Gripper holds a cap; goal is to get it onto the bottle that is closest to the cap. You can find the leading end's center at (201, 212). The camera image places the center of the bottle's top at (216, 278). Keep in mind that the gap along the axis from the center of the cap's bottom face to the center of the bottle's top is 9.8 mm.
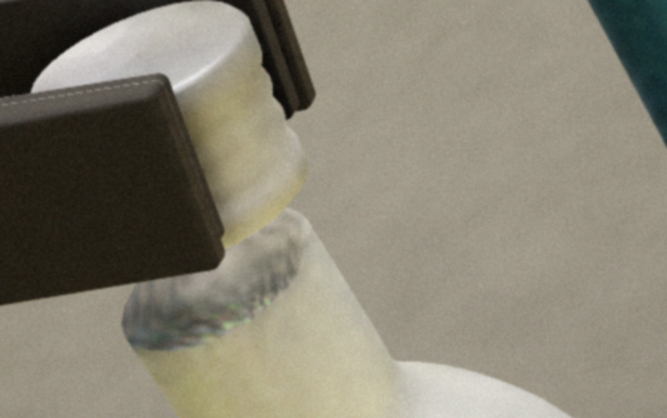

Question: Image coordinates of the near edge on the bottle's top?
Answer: (246, 325)
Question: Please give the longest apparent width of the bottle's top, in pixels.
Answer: 217 px
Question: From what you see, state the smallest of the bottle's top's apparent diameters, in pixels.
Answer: 107 px
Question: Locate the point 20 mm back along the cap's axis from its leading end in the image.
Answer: (141, 72)
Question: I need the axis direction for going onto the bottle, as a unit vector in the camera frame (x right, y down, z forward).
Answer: [0.46, 0.74, 0.48]
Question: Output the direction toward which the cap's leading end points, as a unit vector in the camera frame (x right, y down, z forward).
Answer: [0.36, 0.84, 0.40]
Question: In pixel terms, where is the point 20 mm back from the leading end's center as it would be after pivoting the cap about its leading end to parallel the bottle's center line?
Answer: (122, 89)
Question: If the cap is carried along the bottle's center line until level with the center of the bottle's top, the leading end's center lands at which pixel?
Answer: (239, 271)
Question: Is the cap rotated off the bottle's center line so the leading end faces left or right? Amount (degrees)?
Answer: Left, 9°
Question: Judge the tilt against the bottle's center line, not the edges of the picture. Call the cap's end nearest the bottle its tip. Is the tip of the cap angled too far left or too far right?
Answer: Too far left
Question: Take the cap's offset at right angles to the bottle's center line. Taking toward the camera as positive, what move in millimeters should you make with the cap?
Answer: -1.4 mm
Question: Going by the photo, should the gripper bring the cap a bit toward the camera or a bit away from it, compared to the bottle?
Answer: A bit away from the camera, 1.4 mm.
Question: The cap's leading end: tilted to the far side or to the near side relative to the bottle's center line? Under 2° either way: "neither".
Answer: Near side
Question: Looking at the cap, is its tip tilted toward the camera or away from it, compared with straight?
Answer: toward
